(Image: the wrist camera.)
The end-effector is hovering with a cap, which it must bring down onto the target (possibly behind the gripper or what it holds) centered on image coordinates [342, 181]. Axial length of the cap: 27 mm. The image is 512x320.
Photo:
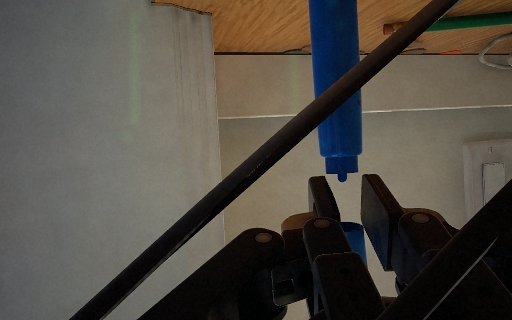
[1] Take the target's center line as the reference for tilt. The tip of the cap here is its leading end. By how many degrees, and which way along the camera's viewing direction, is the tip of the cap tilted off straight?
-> 5° toward the camera
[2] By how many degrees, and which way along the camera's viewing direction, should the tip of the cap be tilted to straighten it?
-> 5° away from the camera
